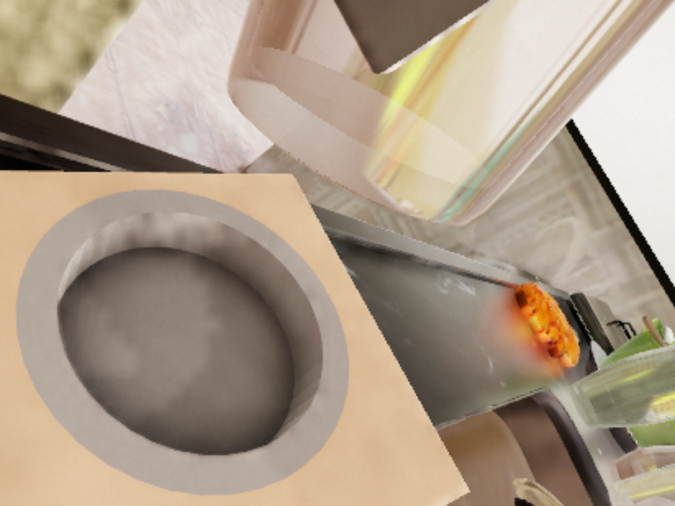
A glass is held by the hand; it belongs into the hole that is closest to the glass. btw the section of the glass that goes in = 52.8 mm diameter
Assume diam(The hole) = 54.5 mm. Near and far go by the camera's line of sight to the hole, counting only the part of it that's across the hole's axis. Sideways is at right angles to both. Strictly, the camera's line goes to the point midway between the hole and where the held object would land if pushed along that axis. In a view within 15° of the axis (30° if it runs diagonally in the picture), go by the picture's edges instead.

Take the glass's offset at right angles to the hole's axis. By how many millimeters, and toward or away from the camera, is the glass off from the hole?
25.9 mm away from the camera.
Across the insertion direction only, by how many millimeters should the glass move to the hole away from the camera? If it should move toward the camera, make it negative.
-25.9 mm
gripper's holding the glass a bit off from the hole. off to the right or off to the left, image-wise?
to the right
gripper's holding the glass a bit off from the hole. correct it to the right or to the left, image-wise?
to the left
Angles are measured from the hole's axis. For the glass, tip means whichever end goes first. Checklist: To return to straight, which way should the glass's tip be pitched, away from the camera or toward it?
The tip should be pitched 15° away from the camera.
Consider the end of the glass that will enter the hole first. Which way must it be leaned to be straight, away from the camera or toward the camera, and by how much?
Away from the camera, 15°
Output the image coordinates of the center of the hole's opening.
[203, 317]
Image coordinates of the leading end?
[352, 147]
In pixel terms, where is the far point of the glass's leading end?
[370, 125]
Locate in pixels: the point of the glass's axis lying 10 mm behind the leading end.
[381, 95]
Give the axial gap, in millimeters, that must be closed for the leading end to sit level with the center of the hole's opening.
33.7 mm
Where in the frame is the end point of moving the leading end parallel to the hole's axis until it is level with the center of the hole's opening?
[271, 256]
